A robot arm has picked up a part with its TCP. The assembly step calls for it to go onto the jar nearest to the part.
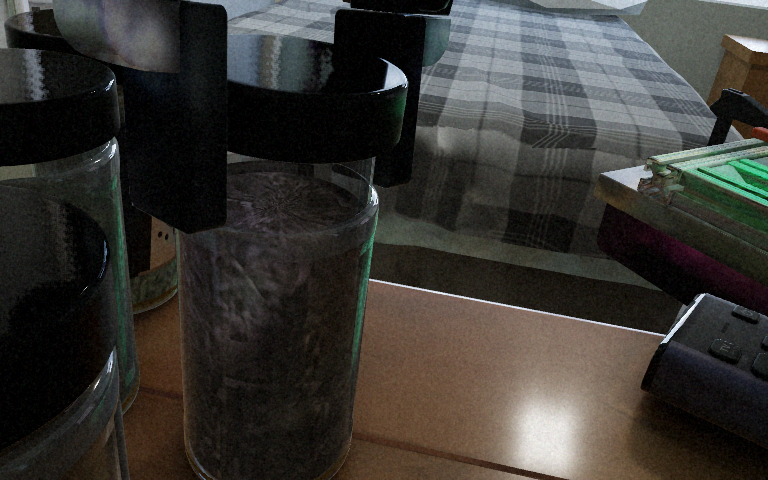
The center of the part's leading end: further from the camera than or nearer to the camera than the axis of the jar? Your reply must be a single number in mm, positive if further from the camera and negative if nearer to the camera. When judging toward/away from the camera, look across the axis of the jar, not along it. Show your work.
Leading end at (289, 120), jar at (278, 186)
Gap along the axis ≈ 14.9 mm
Pushed straight on, it lands at (287, 187)
Its miss has a component of 1.2 px nearer to the camera
Scale that way ≈ 1.94 px/mm
Offset = 1.2 / 1.94 = 0.6 mm
So: -0.6
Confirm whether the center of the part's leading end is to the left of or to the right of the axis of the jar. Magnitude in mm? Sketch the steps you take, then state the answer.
Leading end at (289, 120), jar at (278, 186)
Gap along the axis ≈ 14.9 mm
Pushed straight on, it lands at (287, 187)
Its miss has a component of 8.9 px to the right
Scale that way ≈ 4.75 px/mm
Offset = 8.9 / 4.75 = 1.9 mm
So: right, 1.9 mm
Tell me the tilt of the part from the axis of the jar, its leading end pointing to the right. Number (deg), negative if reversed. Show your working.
Leading end at (289, 120)
10 mm back along its center line: (293, 71)
If it were straight, that would be at (291, 71)
The difference has a component of 1.9 px to the right
At about 5.2 px/mm, that's 1.9 / 5.2 = 0.4 mm
Its back end leans asin(0.4 / 10) = 2° that way, so its leading end points to the left
So: -2
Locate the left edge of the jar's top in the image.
(171, 180)
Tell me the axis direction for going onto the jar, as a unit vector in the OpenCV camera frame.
[-0.11, 0.87, 0.48]
